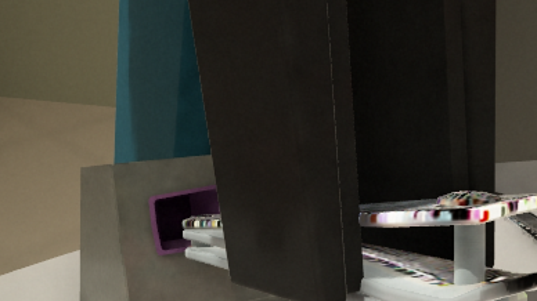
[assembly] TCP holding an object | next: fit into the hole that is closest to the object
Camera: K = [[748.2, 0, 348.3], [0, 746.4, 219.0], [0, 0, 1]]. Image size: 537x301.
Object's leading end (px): (196, 234)
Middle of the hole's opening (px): (189, 219)
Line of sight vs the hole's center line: 21°
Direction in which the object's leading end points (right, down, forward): [-0.62, -0.03, 0.78]
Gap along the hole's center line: 2.7 mm
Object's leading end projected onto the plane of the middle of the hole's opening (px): (191, 233)
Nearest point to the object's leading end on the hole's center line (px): (194, 219)
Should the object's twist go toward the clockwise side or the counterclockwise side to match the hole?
counterclockwise
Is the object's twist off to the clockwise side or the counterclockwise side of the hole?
clockwise
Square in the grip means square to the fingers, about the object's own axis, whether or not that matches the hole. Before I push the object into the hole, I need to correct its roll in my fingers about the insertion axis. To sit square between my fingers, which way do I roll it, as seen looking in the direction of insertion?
Counterclockwise
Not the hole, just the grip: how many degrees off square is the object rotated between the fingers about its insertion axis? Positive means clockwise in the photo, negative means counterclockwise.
2°
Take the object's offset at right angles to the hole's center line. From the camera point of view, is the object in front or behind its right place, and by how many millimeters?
Behind, 0.6 mm
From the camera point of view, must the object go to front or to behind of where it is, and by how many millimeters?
To front, 0.6 mm
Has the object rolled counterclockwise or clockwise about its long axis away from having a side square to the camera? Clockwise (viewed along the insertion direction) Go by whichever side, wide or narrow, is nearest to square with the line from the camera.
Counterclockwise
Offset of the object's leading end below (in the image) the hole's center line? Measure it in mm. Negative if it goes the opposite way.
2.8
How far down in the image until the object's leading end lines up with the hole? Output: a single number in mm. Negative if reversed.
-2.8
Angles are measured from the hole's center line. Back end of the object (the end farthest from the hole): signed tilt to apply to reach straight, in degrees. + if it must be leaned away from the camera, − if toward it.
-6°
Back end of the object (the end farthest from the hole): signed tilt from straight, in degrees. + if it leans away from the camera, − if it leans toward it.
6°
